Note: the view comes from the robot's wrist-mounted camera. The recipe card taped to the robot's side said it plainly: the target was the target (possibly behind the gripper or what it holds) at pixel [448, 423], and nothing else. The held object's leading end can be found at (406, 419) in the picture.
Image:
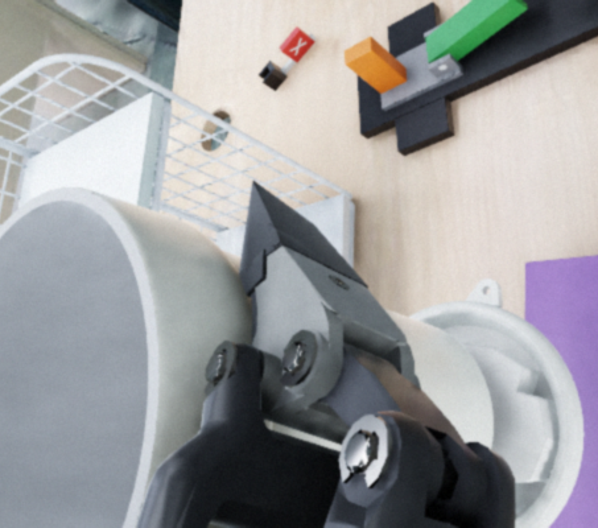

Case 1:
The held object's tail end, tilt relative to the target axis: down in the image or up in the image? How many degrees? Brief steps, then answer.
Leading end at (406, 419)
50 mm back along its center line: (312, 417)
If it were straight, that would be at (314, 404)
The difference has a component of 12.8 px down in the image
At about 3.51 px/mm, that's 12.8 / 3.51 = 3.6 mm
Its tail end leans asin(3.6 / 50) = 4° that way, so its leading end points up in the image
So: 4° down
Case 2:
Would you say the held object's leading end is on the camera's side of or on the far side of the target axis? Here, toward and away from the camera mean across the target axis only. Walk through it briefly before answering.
Leading end at (406, 419), target at (448, 423)
Gap along the axis ≈ 12.5 mm
Pushed straight in, it lands at (424, 422)
Its miss has a component of 23.6 px away from the camera
Scale that way ≈ 2.44 px/mm
Offset = 23.6 / 2.44 = 9.7 mm
So: Far side
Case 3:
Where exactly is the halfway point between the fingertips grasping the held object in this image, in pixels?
(158, 382)
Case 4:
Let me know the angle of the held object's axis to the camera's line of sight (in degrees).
33
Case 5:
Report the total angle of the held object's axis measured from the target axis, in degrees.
4
